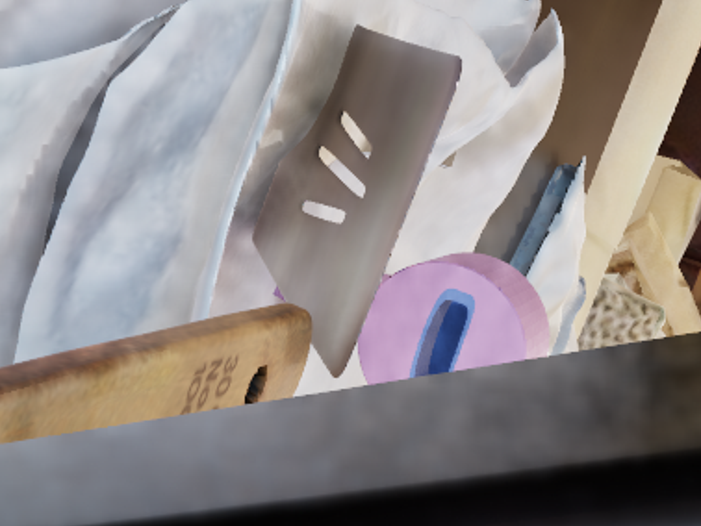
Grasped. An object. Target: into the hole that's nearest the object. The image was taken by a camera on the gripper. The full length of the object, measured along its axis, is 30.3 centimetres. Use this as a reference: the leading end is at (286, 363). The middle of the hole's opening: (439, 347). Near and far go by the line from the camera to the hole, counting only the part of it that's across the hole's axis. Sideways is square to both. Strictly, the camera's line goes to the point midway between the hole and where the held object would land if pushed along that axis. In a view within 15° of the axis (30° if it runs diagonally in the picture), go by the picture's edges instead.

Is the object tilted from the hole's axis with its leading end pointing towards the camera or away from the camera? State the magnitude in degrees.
Towards, 1 deg

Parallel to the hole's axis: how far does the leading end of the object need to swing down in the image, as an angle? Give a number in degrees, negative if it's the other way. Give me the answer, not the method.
-1

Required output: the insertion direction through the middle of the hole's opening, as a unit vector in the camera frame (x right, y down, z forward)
[0.42, 0.00, 0.91]

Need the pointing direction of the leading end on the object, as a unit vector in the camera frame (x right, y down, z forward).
[0.44, 0.01, 0.90]

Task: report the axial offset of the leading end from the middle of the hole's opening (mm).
102.6 mm

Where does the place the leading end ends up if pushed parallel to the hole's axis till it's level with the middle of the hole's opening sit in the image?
(437, 302)
